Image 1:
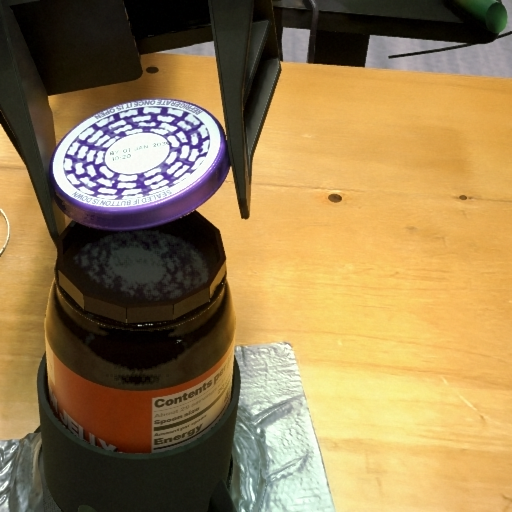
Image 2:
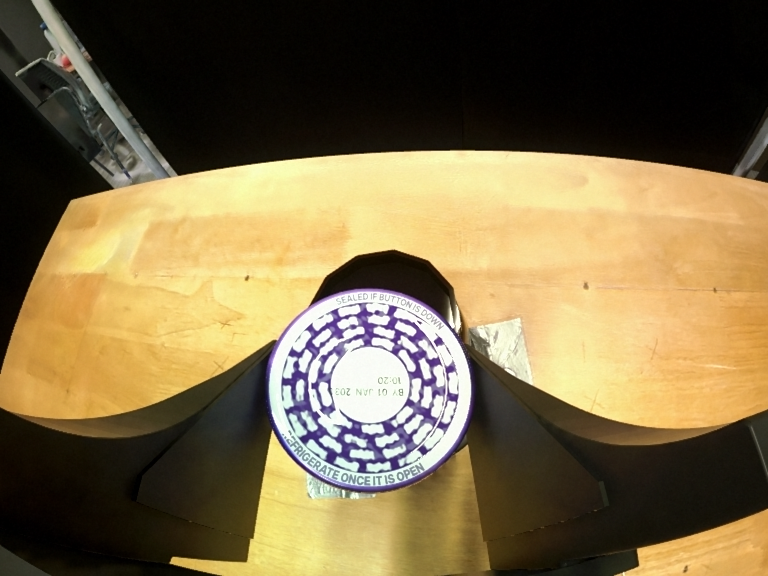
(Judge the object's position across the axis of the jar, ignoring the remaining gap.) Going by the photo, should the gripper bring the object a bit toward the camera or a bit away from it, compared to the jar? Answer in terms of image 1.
A bit toward the camera, 30.4 mm.

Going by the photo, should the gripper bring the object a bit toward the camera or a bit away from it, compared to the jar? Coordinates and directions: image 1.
A bit toward the camera, 30.4 mm.

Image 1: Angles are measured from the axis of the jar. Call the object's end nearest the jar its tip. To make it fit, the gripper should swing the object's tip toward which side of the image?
Left

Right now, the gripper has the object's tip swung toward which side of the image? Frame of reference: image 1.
Right
